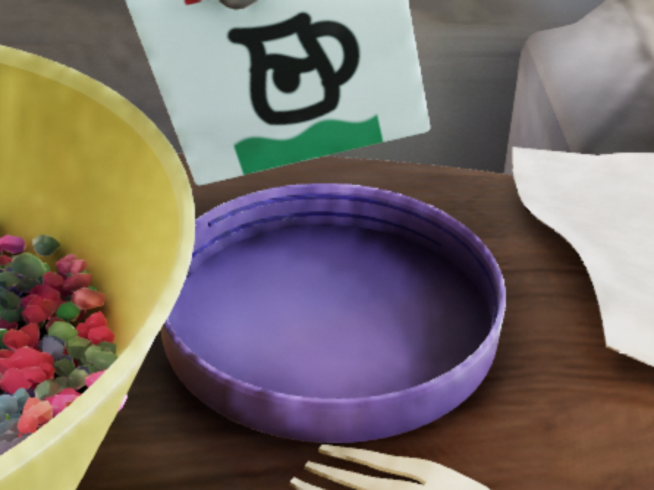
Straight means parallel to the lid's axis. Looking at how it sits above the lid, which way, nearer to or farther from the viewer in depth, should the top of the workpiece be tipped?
Away from the viewer
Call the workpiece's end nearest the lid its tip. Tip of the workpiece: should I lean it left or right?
Left.
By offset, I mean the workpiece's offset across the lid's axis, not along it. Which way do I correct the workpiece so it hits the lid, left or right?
right
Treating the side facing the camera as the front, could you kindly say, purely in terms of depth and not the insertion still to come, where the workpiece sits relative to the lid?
In front of it
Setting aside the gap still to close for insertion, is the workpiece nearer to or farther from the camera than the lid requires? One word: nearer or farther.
nearer
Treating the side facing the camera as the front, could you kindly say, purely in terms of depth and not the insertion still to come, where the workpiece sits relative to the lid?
In front of it
